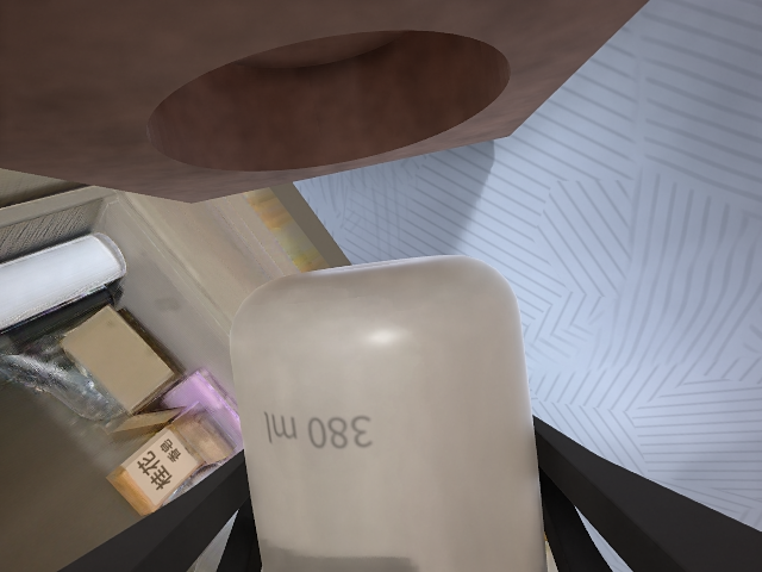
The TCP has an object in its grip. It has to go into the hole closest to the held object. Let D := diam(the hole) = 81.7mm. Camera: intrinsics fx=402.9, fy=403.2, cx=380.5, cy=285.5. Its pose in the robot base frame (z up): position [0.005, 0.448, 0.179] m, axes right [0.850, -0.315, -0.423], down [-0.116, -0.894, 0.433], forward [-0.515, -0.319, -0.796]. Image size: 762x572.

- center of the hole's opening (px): (336, 125)
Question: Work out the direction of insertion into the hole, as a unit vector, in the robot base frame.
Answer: [0.00, 0.96, -0.26]
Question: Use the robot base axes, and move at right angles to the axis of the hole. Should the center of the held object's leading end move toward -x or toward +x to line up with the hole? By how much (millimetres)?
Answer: 3 mm +x
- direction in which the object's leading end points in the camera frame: [-0.13, -0.99, -0.09]
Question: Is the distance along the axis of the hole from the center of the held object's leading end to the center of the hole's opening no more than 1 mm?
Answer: no
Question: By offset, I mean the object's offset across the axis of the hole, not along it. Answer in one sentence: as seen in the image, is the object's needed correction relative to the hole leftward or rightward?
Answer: Its needed correction is leftward.
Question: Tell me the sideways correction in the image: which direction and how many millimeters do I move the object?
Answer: Left, 1 mm
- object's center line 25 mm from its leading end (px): (379, 355)
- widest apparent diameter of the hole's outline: 368 px
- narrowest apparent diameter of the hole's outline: 126 px
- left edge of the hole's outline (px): (169, 157)
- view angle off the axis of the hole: 73°
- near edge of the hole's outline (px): (317, 38)
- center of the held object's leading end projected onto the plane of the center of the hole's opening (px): (341, 134)
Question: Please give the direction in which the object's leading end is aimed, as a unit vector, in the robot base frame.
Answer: [0.05, 0.95, -0.30]
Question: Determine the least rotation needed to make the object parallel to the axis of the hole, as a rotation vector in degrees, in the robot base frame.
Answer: [2, 1, 3]
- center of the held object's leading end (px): (367, 265)
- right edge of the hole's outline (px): (499, 95)
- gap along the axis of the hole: 35 mm
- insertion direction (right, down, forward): [-0.19, -0.98, -0.10]
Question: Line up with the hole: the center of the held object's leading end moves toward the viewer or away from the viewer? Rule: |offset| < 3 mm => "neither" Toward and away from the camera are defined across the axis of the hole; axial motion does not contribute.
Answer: toward
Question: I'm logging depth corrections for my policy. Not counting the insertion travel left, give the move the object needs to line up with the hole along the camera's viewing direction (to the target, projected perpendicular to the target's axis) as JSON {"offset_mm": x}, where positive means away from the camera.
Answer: {"offset_mm": -8}
